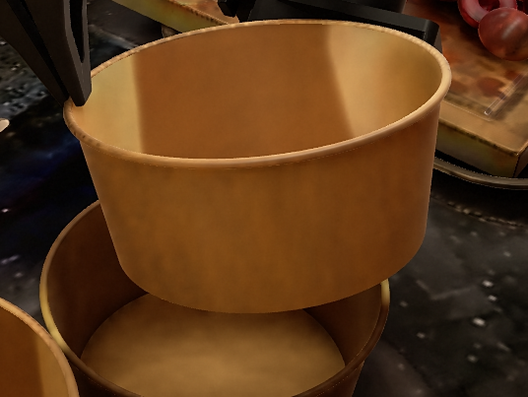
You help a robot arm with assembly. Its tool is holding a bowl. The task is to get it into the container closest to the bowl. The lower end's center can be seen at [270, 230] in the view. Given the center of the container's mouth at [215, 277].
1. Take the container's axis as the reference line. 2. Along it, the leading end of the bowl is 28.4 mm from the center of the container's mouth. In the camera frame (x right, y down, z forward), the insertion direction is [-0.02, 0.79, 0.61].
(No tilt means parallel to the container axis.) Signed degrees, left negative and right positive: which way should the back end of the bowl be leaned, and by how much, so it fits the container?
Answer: +8°
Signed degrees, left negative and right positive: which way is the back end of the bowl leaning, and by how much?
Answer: -8°
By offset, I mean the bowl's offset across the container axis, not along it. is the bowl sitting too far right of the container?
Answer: yes
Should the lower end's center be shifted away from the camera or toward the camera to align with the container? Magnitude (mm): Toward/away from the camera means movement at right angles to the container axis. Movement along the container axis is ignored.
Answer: away, 2 mm
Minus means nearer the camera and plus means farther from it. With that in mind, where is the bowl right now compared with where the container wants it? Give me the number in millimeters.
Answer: -2 mm
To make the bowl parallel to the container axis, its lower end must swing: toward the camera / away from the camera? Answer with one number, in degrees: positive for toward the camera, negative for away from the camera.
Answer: -13
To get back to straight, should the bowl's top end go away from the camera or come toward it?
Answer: Toward
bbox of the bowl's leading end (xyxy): [117, 165, 426, 314]
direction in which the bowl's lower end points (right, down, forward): [0.11, 0.90, 0.41]
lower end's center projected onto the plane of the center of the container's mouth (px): [266, 283]
